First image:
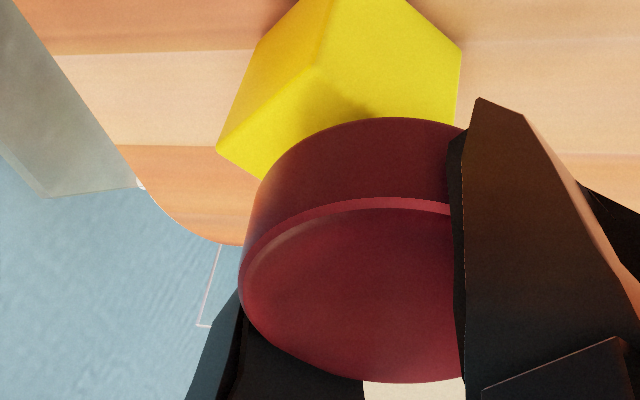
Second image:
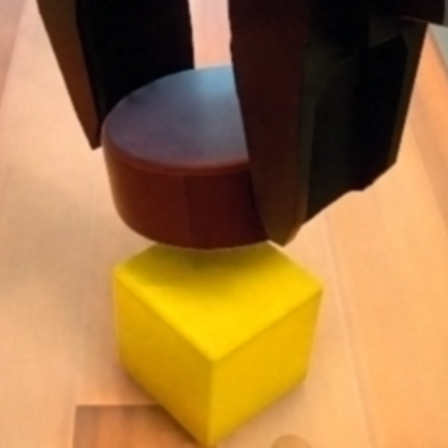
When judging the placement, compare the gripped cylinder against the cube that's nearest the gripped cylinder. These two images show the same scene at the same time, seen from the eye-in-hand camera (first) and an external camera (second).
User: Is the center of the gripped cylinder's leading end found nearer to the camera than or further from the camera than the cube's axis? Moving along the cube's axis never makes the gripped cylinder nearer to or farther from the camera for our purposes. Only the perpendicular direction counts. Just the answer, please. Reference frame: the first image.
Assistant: nearer
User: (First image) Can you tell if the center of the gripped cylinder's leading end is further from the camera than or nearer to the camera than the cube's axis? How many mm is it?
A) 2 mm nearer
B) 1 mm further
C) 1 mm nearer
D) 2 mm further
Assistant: A
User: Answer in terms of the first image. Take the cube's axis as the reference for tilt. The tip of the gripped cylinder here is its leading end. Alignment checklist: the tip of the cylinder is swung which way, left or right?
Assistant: left
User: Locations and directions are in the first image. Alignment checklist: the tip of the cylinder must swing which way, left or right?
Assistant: right
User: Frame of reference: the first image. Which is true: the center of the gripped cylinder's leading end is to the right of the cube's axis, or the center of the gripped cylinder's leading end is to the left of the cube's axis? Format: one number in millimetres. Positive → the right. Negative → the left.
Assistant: 12
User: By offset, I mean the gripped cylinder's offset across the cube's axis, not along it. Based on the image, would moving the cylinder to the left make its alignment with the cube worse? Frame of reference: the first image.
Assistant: No
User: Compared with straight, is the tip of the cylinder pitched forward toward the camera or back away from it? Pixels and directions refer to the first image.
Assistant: The tip is pitched back away from the camera.
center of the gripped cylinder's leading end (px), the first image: (391, 221)
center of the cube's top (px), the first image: (325, 161)
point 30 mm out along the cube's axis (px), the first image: (281, 325)
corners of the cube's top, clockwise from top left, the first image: (210, 151), (311, 66), (451, 171), (335, 229)
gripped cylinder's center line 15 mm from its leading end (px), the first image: (390, 302)
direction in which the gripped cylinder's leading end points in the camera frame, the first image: [0.10, -0.71, 0.69]
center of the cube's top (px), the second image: (216, 275)
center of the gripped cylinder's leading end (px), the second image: (224, 190)
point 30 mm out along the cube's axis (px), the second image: (224, 144)
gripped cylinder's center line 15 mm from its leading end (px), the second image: (216, 118)
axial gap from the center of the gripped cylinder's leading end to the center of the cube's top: 10 mm
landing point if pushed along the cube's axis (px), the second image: (221, 230)
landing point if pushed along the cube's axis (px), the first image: (400, 168)
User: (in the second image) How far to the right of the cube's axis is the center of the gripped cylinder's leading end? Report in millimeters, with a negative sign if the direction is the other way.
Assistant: 0
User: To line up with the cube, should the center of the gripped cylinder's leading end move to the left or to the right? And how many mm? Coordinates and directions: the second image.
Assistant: 0 mm
